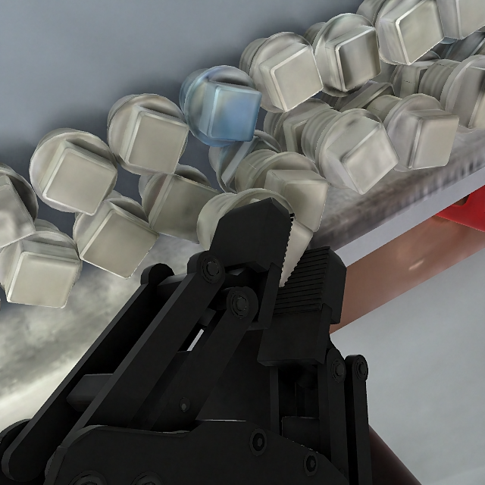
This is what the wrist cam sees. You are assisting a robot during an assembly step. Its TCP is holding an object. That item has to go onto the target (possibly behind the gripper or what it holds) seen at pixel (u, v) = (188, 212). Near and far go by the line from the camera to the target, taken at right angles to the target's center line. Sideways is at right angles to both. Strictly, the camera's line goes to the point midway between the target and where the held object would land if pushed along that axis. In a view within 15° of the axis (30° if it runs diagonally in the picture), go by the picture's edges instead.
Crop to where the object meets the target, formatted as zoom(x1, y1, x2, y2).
zoom(110, 140, 290, 320)
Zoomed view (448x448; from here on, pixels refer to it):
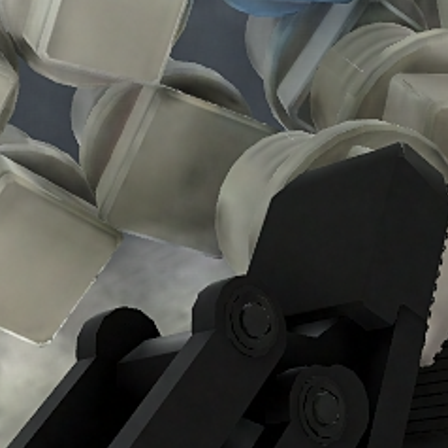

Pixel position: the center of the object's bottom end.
(282,209)

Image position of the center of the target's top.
(195,179)

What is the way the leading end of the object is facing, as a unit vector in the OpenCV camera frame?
[-0.53, -0.25, 0.81]

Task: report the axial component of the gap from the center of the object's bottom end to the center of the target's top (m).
0.0220 m

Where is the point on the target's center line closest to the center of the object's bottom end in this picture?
(259,250)

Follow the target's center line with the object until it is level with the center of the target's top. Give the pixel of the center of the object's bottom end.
(216,141)

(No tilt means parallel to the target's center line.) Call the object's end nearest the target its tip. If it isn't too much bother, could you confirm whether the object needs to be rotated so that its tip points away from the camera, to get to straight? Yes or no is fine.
No

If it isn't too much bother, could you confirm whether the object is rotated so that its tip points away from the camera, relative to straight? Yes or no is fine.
Yes

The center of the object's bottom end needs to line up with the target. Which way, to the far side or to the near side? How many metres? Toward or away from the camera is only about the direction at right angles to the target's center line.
Far side, 0.0020 m

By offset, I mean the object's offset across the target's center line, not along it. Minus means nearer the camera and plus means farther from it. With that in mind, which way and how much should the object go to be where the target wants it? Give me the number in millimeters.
+2.0 mm

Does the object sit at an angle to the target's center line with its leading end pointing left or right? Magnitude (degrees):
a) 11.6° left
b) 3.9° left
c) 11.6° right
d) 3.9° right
a

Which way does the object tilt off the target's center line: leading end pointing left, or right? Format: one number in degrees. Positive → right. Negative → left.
-11.6

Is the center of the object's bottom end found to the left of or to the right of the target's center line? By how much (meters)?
Right, 0.0056 m

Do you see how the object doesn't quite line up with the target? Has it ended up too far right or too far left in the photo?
It's ended up too far right.
